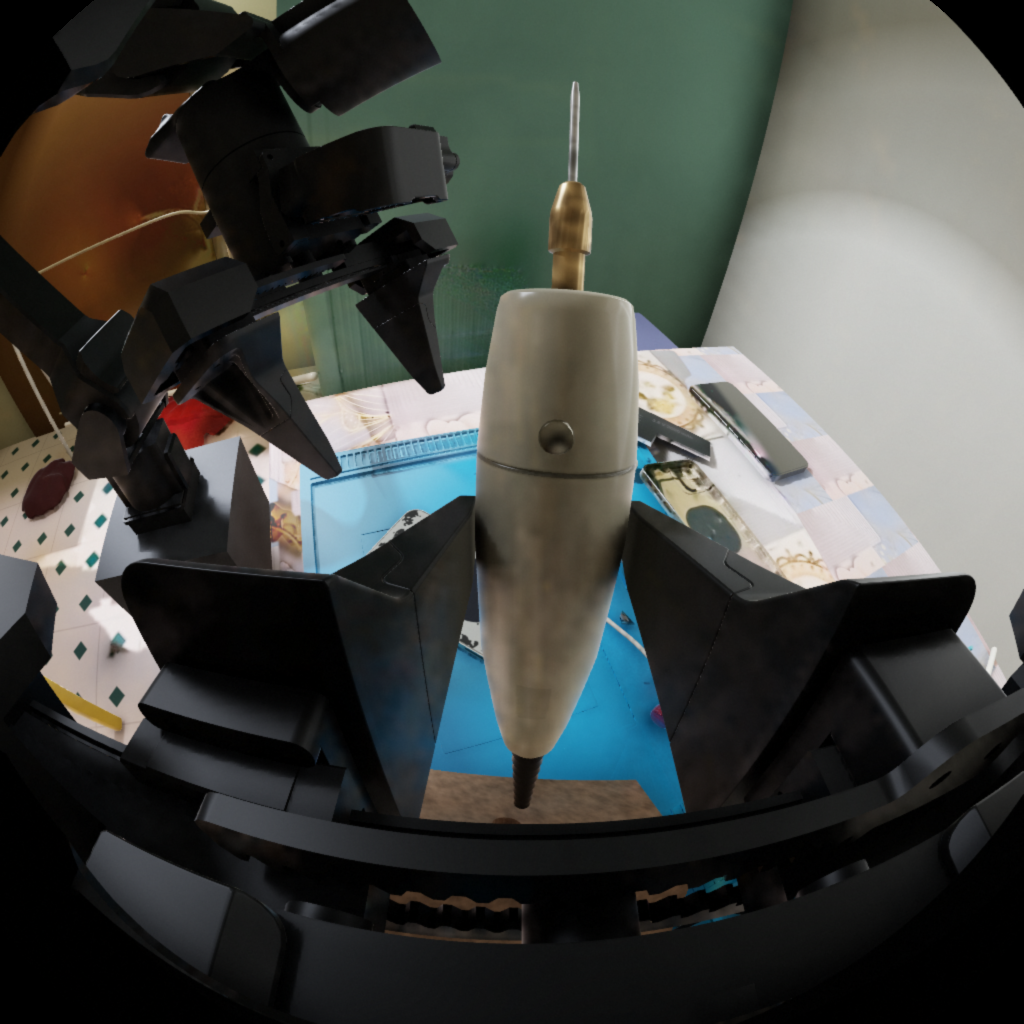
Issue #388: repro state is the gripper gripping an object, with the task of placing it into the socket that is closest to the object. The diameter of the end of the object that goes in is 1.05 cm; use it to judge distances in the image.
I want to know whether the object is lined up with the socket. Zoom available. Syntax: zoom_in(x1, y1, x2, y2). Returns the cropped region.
zoom_in(430, 720, 580, 870)
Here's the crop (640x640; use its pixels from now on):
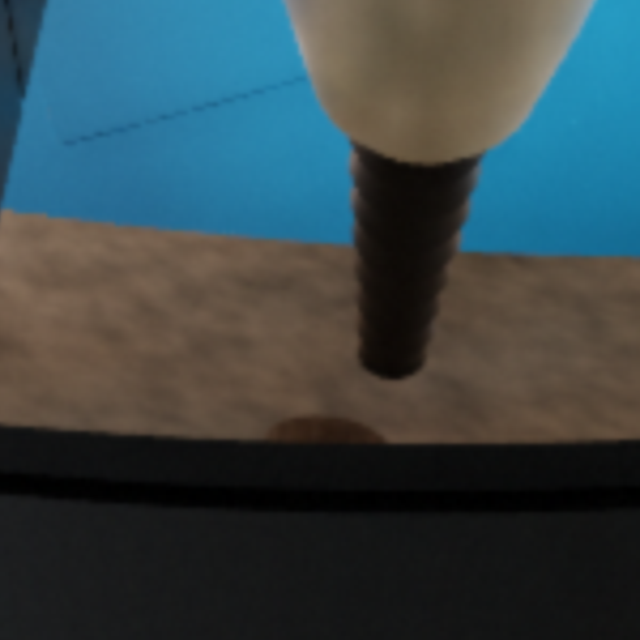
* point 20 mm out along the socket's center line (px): [354, 264]
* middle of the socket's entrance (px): [327, 449]
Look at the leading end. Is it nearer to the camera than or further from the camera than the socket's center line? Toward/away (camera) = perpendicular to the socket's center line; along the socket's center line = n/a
further
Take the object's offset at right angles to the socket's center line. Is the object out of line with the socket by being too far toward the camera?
No
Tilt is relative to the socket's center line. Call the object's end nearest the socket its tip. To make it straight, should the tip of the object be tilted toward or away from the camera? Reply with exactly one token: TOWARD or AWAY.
TOWARD
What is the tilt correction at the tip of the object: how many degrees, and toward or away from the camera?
27° toward the camera
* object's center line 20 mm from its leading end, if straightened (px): [421, 163]
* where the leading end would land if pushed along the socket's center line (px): [382, 413]
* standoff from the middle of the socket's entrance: 7.1 mm
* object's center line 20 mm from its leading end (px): [407, 230]
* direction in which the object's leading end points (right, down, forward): [-0.05, 0.93, 0.37]
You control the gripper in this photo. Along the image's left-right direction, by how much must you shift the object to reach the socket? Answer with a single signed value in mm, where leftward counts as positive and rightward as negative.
+4.4 mm
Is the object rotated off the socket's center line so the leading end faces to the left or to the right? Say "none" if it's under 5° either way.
none
